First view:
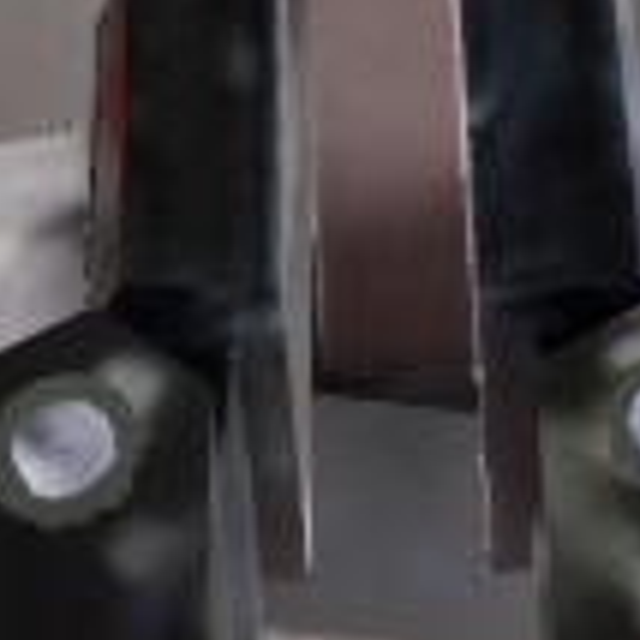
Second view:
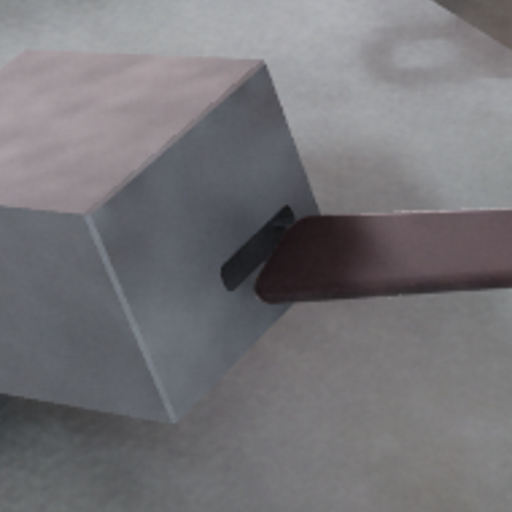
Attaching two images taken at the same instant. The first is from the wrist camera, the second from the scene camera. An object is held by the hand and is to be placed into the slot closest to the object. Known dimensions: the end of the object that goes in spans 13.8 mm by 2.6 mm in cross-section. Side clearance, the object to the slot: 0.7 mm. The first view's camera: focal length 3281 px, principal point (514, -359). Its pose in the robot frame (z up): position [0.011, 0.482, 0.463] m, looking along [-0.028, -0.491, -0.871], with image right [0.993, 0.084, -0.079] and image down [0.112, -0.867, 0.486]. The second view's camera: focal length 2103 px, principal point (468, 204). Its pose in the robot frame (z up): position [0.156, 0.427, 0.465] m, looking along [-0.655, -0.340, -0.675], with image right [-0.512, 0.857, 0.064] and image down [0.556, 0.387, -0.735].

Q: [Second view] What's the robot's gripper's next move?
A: Tilt the object's back end 7° toward the bottom of the picture and 3° to the far side, pivoting on its leading end. Turn it 12° clockwise, as seen from its back end. Move the object 1 mm toward the top of the picture and 1 mm to the far side. Then slide it straight in.
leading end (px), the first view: (420, 356)
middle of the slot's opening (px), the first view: (392, 377)
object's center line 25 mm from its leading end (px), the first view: (407, 231)
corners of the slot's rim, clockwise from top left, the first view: (293, 339), (499, 366), (492, 416), (285, 388)
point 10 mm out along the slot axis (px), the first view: (395, 315)
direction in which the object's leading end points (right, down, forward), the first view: [0.01, 0.51, 0.86]
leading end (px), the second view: (273, 260)
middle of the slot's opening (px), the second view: (259, 247)
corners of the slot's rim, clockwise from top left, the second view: (218, 269), (289, 201), (298, 227), (228, 295)
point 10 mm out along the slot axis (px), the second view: (321, 254)
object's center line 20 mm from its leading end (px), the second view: (399, 253)
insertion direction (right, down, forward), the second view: [-0.81, -0.07, 0.58]
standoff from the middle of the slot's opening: 4 mm
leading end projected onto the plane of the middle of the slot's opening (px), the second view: (250, 257)
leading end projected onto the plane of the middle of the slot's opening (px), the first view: (418, 378)

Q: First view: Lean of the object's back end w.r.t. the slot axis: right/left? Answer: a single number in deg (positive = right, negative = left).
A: -3

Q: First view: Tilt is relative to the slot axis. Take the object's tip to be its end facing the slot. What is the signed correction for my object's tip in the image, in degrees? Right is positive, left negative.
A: -3°
